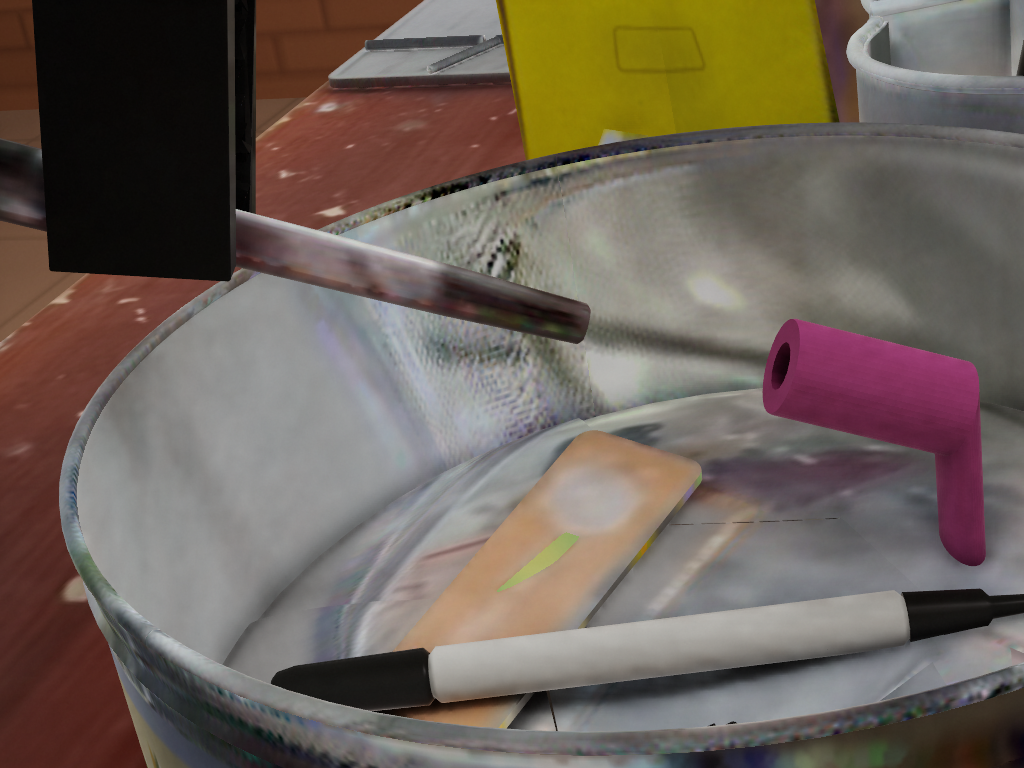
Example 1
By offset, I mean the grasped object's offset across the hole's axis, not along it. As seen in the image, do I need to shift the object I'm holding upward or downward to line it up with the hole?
upward
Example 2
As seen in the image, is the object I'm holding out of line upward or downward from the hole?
downward
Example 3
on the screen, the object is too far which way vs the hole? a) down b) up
a
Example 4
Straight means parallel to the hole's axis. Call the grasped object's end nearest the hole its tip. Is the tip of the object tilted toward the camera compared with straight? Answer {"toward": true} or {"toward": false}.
{"toward": true}
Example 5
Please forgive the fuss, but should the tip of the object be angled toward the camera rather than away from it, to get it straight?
No
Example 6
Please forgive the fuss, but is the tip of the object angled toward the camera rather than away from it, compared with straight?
Yes
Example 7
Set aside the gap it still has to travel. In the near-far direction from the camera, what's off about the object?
It's too far from the camera.
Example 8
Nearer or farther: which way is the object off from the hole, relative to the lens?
Farther
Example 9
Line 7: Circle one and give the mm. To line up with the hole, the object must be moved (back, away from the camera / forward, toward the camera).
Forward, toward the camera, 2.4 mm
